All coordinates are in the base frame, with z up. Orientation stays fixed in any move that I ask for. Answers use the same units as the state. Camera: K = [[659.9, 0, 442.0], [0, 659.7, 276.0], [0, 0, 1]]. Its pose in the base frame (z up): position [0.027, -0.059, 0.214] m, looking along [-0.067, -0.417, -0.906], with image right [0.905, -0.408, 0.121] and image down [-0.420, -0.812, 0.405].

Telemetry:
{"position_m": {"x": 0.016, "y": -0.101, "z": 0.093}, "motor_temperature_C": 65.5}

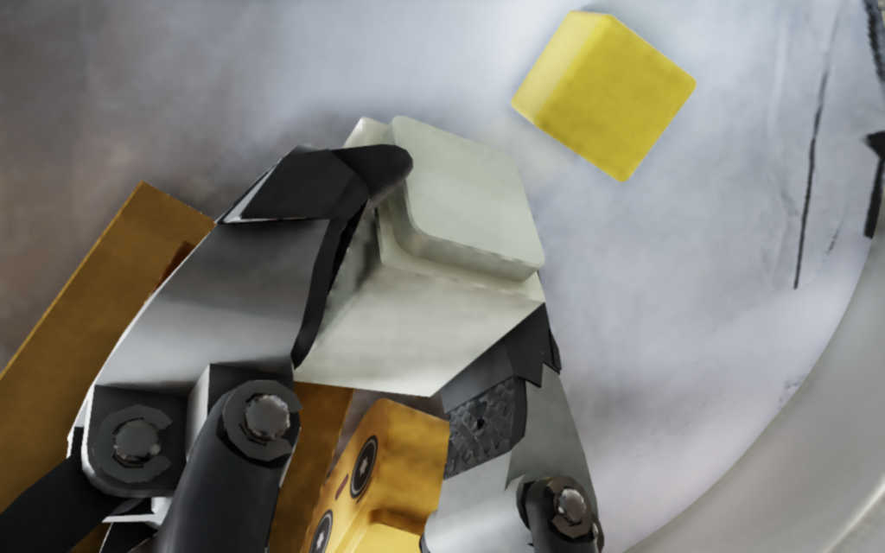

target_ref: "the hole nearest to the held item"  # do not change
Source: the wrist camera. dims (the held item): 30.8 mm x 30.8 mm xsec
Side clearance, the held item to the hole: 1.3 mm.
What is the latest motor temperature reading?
65.5 C
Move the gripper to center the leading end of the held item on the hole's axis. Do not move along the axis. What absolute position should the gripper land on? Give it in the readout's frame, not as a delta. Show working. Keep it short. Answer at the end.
Now at {"x": 0.016, "y": -0.101, "z": 0.093}
Move by {"x": -0.013, "y": 0.015, "z": 0.006}
x: 0.016 - 0.013 = 0.003
y: -0.101 + 0.015 = -0.086
z: 0.093 + 0.006 = 0.099
Final answer: {"x": 0.003, "y": -0.086, "z": 0.099}
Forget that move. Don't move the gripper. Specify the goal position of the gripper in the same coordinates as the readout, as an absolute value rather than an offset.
{"x": 0.016, "y": -0.101, "z": 0.093}
